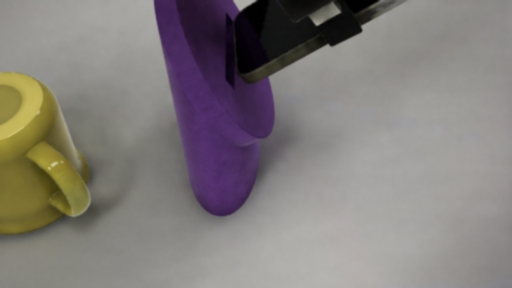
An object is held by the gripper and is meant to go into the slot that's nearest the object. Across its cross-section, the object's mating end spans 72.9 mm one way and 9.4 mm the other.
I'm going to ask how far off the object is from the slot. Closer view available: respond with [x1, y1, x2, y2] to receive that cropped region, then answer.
[180, 0, 340, 160]
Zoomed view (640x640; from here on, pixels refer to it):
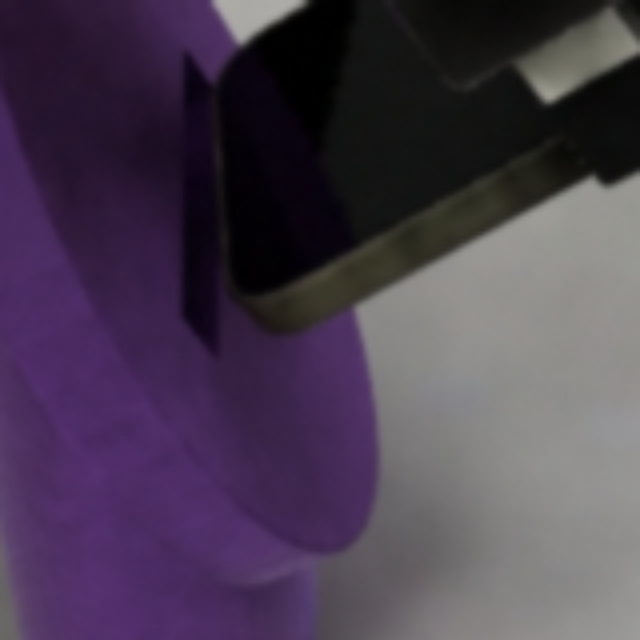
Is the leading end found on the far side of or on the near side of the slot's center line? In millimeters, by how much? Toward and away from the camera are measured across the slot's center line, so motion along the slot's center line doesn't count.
4 mm to the near side
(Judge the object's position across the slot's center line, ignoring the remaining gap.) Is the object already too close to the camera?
Yes
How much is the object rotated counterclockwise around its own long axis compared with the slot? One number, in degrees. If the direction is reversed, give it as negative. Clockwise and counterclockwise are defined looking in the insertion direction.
1
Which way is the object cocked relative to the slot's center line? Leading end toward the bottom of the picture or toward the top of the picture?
down
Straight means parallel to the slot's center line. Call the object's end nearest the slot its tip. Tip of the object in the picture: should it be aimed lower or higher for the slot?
higher
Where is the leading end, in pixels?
x=229, y=204
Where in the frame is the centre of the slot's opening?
x=200, y=196
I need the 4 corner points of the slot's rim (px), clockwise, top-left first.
x=184, y=46, x=217, y=92, x=218, y=363, x=181, y=317
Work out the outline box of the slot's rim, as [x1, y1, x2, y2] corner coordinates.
[181, 46, 218, 363]
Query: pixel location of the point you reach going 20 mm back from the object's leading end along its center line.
x=327, y=147
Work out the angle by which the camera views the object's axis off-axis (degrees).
71
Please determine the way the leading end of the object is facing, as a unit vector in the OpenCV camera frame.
[-0.83, 0.42, 0.36]
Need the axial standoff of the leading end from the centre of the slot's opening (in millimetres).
6
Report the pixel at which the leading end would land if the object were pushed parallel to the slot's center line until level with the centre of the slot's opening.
x=201, y=217
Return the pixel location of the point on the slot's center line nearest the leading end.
x=228, y=183
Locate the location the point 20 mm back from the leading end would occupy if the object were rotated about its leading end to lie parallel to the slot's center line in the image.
x=331, y=155
